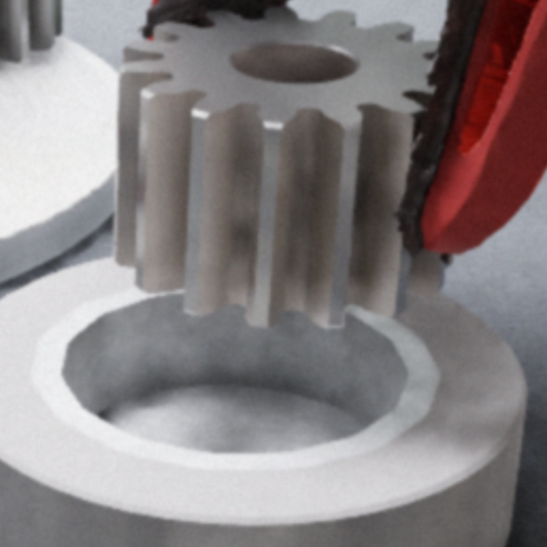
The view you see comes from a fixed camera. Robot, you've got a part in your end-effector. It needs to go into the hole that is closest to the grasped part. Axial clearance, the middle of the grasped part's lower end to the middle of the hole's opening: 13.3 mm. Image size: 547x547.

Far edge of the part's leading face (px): (282, 190)

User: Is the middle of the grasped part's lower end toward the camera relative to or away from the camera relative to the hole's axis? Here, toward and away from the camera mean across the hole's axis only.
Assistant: Away

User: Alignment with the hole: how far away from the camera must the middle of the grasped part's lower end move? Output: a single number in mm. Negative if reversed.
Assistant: -5
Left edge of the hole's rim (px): (61, 358)
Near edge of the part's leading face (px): (278, 330)

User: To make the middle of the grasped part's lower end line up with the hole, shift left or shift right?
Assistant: Left

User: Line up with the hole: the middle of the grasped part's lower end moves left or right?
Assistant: Left
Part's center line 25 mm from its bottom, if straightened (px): (291, 67)
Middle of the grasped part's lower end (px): (281, 255)
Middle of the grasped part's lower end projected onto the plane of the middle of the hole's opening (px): (275, 348)
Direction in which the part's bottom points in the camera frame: [0.01, 0.86, 0.51]
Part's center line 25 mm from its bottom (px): (294, 66)
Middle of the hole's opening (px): (233, 366)

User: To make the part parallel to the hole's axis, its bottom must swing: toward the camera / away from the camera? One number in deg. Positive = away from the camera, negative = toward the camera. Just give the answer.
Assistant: 1

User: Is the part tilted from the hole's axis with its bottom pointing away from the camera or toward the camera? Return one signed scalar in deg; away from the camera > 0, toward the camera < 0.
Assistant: -1
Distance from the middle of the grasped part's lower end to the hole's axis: 7 mm
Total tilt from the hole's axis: 1°
